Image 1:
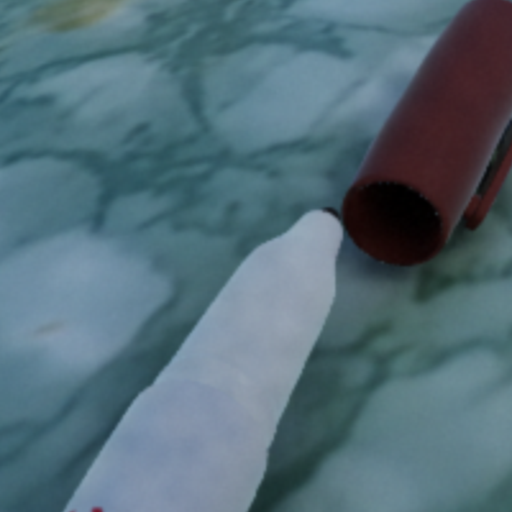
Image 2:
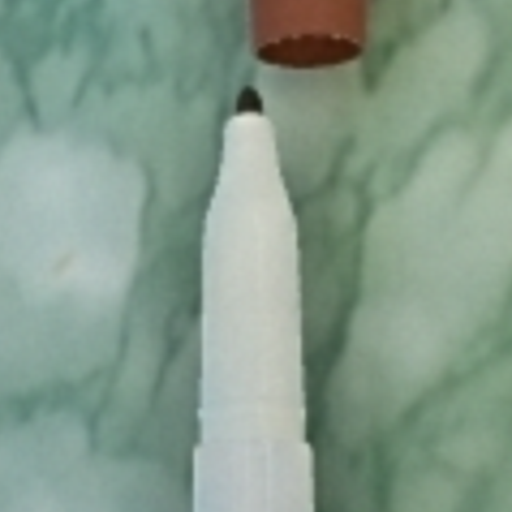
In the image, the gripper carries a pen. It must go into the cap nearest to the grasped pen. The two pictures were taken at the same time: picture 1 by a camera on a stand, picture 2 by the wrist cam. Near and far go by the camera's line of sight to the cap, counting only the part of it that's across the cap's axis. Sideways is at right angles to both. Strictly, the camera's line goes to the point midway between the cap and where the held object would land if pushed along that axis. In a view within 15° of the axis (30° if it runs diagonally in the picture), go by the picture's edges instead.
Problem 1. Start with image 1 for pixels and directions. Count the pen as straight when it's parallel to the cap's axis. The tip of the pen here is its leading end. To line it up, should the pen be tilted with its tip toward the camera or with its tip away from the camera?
Tilt it 10° with its tip toward the camera.

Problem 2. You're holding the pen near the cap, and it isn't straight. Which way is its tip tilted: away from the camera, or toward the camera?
away

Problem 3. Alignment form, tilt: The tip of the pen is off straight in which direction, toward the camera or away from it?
The tip is off straight by 10° away from the camera.

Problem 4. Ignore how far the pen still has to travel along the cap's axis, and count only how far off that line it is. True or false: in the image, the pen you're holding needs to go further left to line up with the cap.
False
